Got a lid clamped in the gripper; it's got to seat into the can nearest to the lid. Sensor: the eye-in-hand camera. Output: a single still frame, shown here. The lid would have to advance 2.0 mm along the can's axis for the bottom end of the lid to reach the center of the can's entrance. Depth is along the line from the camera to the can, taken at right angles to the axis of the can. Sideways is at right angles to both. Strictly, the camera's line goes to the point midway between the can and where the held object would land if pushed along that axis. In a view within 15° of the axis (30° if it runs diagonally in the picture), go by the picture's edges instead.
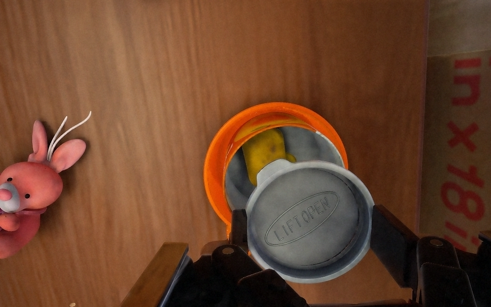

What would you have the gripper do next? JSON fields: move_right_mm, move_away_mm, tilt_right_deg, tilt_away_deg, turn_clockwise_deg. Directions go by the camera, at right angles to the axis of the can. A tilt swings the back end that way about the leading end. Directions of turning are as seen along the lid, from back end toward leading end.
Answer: {"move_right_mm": -2.4, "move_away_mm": -20.8, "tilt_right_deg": 1, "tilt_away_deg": 1, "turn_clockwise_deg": 0}
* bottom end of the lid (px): (306, 217)
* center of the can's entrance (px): (284, 185)
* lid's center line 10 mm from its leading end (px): (310, 226)
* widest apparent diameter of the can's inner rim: 120 px
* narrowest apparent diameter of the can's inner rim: 111 px
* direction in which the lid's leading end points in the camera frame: [-0.02, -0.23, 0.97]
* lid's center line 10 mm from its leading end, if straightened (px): (310, 226)
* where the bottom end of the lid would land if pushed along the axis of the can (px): (305, 216)
